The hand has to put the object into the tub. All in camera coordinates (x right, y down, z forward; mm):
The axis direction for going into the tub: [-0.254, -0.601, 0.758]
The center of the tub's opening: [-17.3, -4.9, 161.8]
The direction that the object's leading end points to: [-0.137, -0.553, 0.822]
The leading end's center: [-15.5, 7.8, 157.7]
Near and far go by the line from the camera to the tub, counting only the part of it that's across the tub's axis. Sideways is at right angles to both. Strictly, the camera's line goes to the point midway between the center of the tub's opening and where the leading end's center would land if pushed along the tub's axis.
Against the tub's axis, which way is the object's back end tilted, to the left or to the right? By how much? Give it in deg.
left, 6°
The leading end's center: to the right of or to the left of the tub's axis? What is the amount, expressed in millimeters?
left, 2.2 mm
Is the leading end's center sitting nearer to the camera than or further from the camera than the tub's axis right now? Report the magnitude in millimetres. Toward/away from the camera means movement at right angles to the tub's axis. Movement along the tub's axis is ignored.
further, 7.1 mm
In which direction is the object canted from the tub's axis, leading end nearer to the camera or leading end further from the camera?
further
